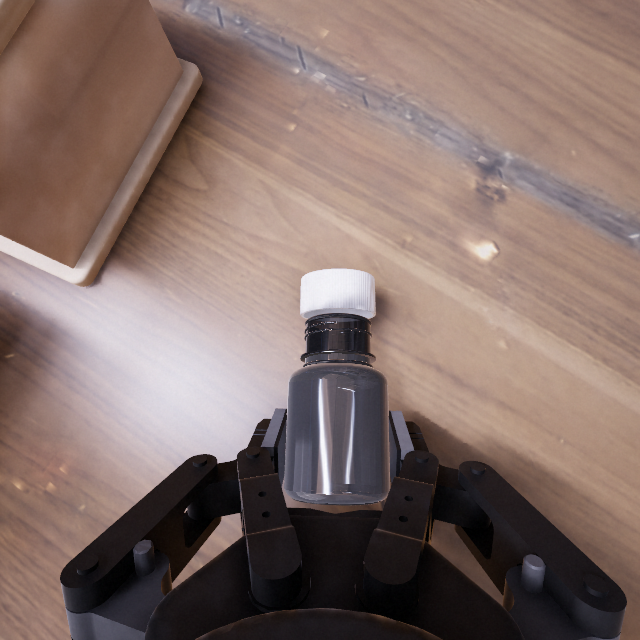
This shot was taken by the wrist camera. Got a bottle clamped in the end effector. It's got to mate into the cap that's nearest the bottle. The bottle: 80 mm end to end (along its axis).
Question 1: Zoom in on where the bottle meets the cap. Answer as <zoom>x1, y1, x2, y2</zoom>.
<zoom>230, 250, 500, 520</zoom>
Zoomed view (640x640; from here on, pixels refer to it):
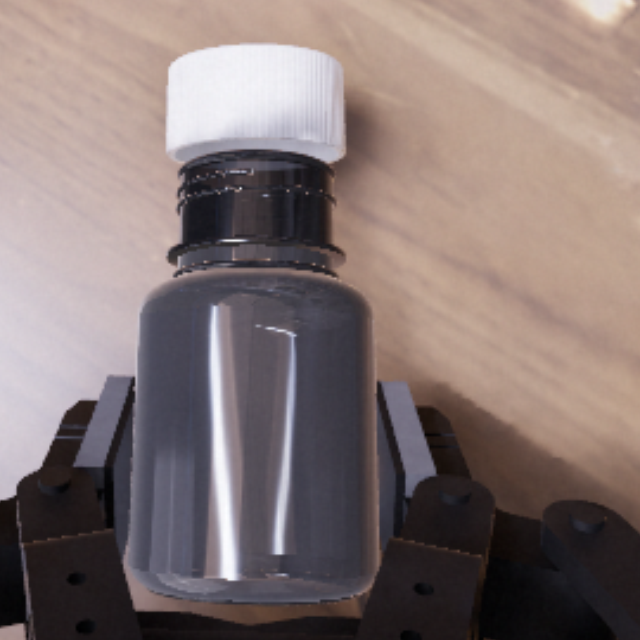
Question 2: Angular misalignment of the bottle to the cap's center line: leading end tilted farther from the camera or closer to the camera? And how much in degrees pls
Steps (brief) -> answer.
If it were straight, the bottle would be seen about 80° from end-on
It's seen about 73° from end-on
Its rear end leans 80 - 73 = 7° closer to the camera, so its leading end points farther from the camera
Answer: 7° farther
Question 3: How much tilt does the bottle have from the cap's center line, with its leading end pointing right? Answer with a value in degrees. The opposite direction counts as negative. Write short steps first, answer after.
Leading end at [256, 171]
50 mm back along its center line: [254, 420]
If it were straight, that would be at [257, 420]
The difference has a component of 2.3 px left
At about 5.13 px/mm, that's 2.3 / 5.13 = 0.4 mm
Its rear end leans asin(0.4 / 50) = 0° that way
Answer: 0
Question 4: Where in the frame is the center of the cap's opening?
[255, 155]
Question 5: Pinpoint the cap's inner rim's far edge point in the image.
[255, 170]
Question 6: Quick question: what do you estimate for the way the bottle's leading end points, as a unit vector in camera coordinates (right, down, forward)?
[0.02, -0.96, 0.29]
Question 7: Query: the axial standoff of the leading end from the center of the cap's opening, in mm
3.1
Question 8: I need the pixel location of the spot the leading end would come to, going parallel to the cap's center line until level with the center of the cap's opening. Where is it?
[256, 156]
